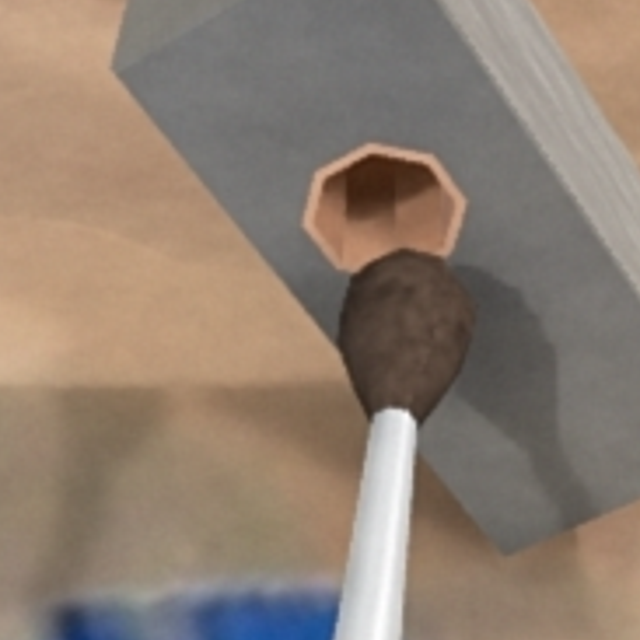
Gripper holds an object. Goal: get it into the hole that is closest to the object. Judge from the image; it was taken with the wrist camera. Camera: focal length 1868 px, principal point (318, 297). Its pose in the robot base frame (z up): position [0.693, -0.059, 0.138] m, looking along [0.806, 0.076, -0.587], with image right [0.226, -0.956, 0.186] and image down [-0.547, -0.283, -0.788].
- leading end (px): (412, 276)
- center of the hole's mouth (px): (384, 213)
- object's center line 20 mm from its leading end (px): (393, 425)
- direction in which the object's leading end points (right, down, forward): [0.12, -0.63, 0.76]
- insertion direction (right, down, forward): [0.03, -0.59, 0.81]
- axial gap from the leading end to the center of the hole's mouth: 7.6 mm
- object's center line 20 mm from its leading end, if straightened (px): (413, 416)
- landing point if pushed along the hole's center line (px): (411, 229)

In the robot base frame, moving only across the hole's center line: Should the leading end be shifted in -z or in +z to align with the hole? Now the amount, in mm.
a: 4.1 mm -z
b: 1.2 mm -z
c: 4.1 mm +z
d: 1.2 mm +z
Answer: d

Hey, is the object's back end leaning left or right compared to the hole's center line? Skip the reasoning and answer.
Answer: left

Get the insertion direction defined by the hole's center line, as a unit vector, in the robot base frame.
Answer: [0.98, 0.20, 0.00]

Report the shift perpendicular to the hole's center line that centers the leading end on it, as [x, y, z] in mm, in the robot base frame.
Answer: [-0.6, 2.9, 1.2]

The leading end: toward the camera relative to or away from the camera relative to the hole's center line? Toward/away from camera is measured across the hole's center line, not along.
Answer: away

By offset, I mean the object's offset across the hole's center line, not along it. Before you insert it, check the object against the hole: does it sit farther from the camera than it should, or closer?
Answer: Farther

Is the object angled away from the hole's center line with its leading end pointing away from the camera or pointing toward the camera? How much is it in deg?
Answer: 3° toward

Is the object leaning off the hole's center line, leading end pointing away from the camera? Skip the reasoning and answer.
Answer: no
